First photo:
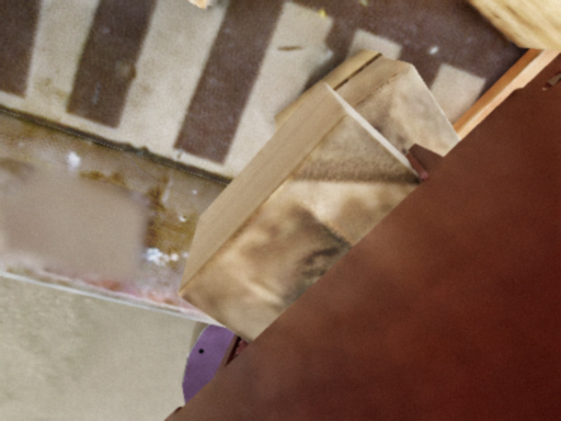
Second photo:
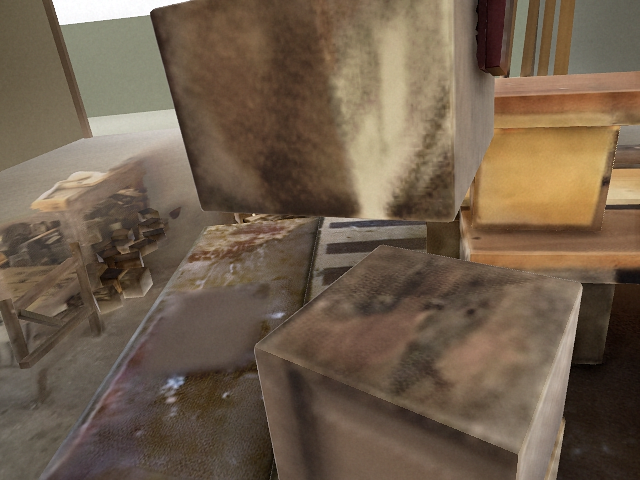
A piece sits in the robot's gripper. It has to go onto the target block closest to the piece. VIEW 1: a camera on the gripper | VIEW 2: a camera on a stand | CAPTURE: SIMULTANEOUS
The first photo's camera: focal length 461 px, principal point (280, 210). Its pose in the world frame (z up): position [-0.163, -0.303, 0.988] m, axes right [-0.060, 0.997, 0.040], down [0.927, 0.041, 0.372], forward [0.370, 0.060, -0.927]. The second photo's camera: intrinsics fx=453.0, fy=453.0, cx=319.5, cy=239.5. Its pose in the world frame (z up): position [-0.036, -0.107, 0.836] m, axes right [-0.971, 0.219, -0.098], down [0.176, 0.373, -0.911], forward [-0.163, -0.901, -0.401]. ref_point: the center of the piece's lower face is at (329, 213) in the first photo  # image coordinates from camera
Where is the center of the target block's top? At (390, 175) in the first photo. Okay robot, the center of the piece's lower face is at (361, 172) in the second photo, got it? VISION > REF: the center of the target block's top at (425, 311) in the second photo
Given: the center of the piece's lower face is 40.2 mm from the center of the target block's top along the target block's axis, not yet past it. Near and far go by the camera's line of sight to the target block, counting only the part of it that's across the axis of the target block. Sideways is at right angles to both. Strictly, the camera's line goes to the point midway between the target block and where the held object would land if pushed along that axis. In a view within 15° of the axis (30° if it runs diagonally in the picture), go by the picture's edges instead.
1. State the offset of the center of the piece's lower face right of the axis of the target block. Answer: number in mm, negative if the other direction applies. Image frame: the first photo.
-36
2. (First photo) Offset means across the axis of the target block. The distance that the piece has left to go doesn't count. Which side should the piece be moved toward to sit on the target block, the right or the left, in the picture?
right
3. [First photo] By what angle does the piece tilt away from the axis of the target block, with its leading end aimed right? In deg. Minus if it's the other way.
1
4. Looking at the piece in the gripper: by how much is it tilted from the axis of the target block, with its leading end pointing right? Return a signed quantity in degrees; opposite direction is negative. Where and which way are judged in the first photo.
1
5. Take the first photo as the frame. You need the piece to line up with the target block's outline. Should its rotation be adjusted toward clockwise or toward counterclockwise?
It should be adjusted toward clockwise.
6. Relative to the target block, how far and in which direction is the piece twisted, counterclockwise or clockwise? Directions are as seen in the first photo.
It's twisted 11° counterclockwise.
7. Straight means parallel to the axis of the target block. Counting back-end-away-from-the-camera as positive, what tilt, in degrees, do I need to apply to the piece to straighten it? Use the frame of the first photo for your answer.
-2 degrees
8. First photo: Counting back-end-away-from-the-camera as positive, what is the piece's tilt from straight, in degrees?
2 degrees
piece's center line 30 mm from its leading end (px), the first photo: (338, 243)
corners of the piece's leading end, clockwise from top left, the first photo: (321, 79), (458, 207), (334, 318), (197, 218)
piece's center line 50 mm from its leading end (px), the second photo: (346, 27)
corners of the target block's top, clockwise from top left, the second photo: (250, 345), (380, 242), (584, 280), (520, 455)
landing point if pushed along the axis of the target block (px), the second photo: (367, 266)
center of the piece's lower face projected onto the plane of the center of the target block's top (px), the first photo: (318, 185)
